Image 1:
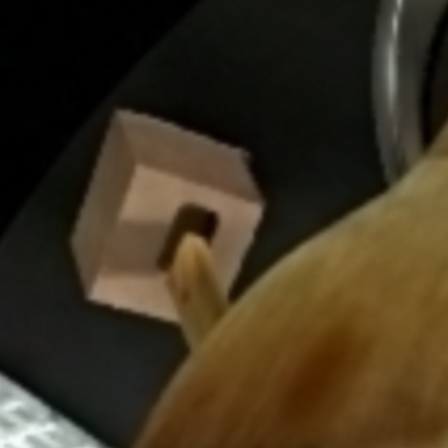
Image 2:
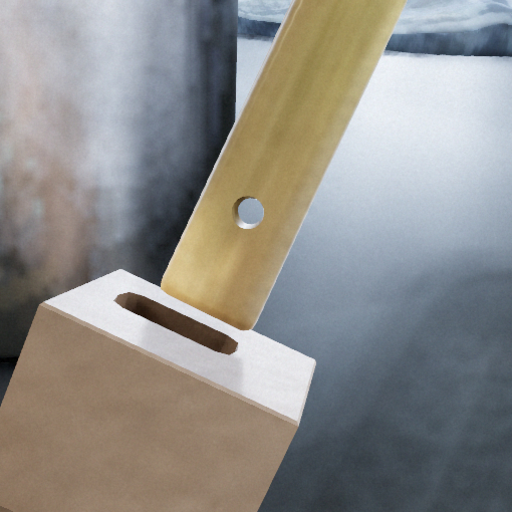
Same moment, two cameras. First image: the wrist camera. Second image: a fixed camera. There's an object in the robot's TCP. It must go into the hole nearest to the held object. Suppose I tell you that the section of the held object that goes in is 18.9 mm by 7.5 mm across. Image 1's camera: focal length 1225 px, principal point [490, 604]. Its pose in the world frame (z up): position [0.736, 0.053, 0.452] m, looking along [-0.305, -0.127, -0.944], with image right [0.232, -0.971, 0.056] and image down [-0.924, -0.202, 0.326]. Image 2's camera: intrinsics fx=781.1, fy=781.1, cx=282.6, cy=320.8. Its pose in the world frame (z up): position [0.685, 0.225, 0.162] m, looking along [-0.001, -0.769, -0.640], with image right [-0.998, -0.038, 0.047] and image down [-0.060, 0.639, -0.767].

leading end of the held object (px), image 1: [183, 259]
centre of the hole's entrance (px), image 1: [188, 242]
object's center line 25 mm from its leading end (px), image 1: [201, 306]
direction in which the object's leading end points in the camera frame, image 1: [-0.35, -0.70, 0.62]
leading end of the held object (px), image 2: [204, 311]
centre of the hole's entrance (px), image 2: [177, 322]
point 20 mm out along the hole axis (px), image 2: [220, 223]
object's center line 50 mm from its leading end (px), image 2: [325, 50]
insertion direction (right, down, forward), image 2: [-0.41, 0.88, 0.23]
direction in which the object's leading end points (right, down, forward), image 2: [-0.43, 0.88, 0.22]
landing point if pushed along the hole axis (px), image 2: [195, 332]
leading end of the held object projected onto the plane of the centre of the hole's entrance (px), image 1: [181, 252]

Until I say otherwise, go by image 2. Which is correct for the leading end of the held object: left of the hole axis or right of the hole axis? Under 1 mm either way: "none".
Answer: right

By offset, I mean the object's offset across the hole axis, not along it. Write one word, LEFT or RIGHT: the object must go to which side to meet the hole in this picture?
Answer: LEFT

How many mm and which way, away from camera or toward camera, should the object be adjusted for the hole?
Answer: 1 mm away from the camera.

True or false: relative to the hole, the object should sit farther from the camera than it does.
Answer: True

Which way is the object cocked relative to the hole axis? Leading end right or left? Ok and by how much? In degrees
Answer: left, 1°

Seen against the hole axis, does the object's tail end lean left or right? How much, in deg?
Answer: right, 1°

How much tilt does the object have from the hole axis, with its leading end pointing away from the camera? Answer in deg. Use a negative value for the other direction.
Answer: 0

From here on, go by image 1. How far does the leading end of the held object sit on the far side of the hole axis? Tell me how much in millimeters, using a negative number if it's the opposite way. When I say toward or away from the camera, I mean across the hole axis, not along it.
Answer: 2

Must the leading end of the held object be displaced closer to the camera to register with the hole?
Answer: yes
